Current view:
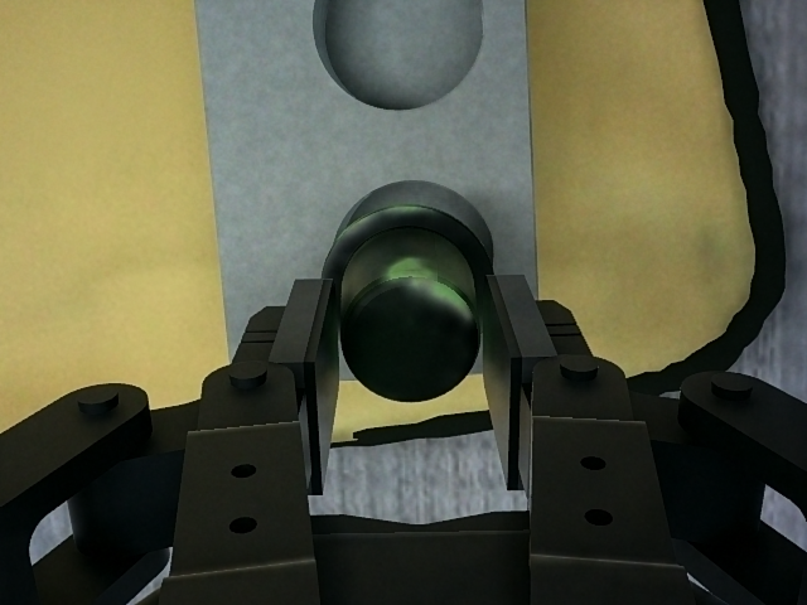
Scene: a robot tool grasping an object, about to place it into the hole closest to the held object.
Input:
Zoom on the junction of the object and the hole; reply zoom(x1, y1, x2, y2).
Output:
zoom(240, 100, 530, 390)
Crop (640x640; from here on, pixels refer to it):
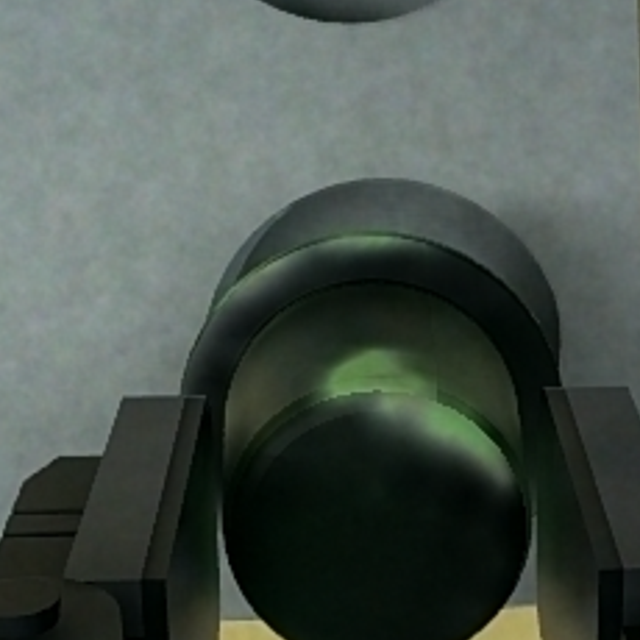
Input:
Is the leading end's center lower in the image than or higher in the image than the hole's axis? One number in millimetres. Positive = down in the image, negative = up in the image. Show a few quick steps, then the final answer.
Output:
Leading end at (371, 418), hole at (383, 361)
Gap along the axis ≈ 22.1 mm
Pushed straight in, it lands at (385, 385)
Its miss has a component of 23.7 px down in the image
Scale that way ≈ 9.91 px/mm
Offset = 23.7 / 9.91 = 2.4 mm
So: 2.4
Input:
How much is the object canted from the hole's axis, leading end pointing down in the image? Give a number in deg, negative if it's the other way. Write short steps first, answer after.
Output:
Leading end at (371, 418)
20 mm back along its center line: (375, 496)
If it were straight, that would be at (355, 455)
The difference has a component of 41.3 px down in the image
At about 12.39 px/mm, that's 41.3 / 12.39 = 3.3 mm
Its tail end leans asin(3.3 / 20) = 9° that way, so its leading end points up in the image
So: -9
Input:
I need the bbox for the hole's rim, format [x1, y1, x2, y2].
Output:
[201, 177, 566, 540]
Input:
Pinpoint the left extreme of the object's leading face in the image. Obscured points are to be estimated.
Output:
(178, 421)
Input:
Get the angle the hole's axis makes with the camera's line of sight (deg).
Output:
8°
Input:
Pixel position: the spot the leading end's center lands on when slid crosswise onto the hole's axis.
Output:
(368, 391)
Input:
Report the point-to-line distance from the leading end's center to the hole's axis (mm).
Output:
2.4 mm
